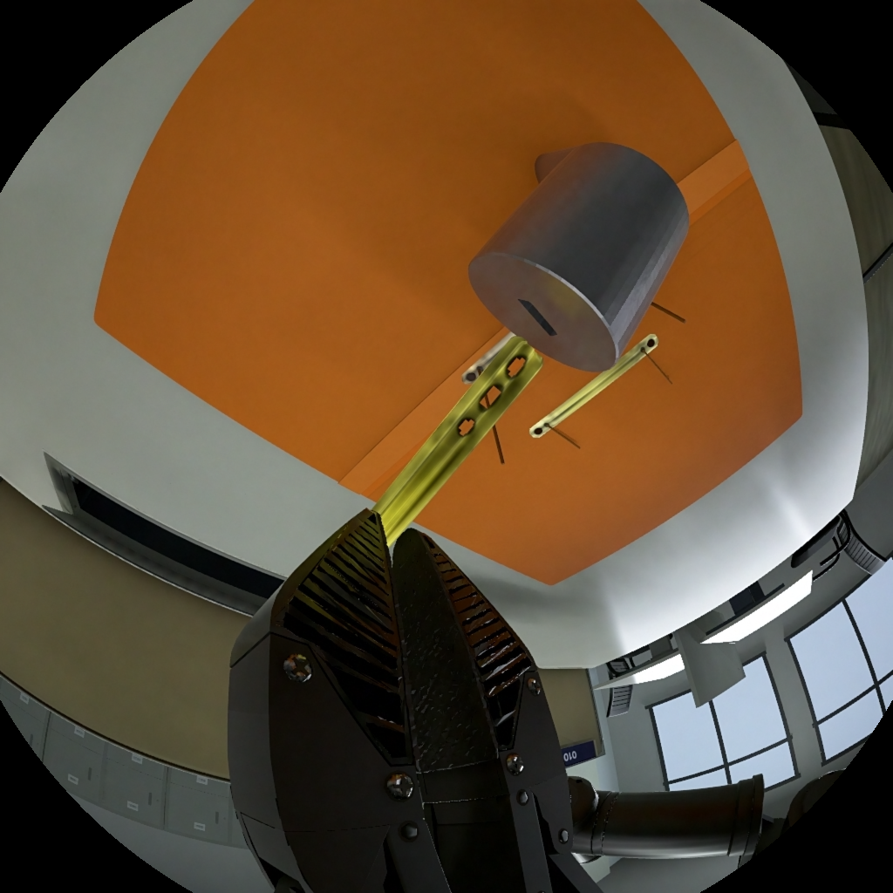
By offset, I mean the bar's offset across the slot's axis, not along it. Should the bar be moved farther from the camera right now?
Yes

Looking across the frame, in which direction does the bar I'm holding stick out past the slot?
To the right.

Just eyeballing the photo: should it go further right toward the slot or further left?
It should go further left.

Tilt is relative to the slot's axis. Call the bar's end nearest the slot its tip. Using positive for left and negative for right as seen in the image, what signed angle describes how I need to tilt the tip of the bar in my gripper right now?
4°

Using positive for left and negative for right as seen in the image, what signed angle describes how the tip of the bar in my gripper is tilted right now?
-4°

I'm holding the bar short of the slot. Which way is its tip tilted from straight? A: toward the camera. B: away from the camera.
A

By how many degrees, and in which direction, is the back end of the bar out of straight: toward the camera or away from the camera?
8°, away from the camera
